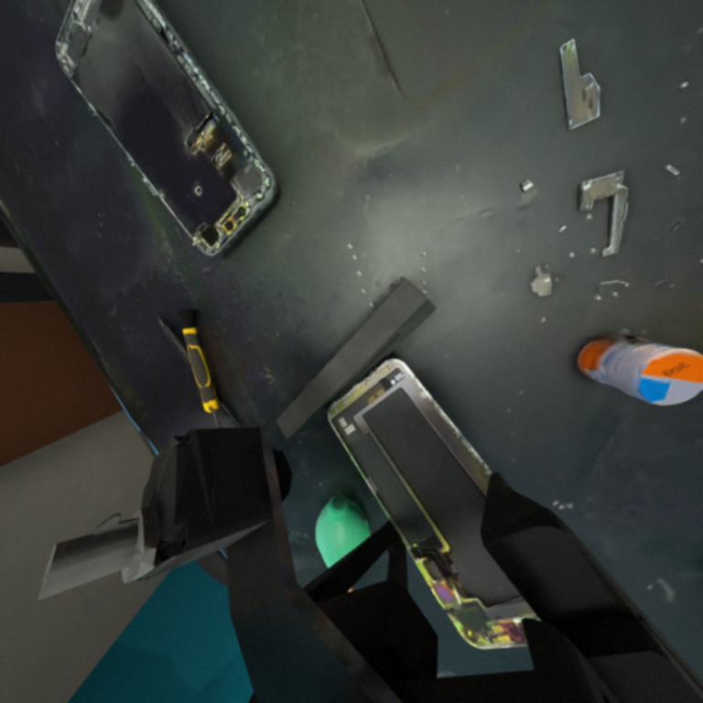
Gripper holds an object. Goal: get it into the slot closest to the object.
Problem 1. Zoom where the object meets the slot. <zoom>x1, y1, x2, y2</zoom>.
<zoom>160, 210, 580, 630</zoom>
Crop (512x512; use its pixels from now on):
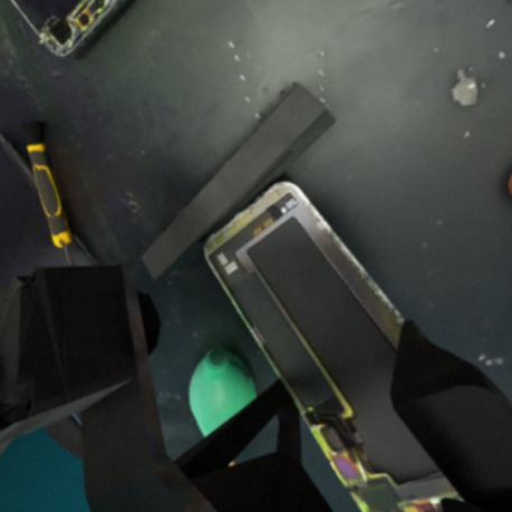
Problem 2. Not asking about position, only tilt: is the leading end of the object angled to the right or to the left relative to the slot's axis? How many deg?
4° right
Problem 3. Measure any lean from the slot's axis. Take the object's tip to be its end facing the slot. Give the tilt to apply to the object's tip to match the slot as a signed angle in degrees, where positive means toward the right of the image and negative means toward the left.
-4°
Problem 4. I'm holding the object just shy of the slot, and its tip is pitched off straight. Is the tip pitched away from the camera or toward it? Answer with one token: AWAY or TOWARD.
TOWARD
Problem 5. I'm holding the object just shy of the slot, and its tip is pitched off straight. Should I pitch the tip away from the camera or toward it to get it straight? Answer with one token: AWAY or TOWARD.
AWAY
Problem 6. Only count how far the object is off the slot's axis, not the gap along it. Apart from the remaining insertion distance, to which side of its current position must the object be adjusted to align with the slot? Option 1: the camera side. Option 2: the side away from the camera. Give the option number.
1
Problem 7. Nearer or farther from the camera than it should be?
farther
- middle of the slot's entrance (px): (242, 200)
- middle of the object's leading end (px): (239, 212)
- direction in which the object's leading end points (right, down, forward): [-0.55, -0.78, 0.28]
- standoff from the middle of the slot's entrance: 2.1 mm
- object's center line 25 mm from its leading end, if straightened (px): (265, 246)
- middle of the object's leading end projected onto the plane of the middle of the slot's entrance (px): (236, 209)
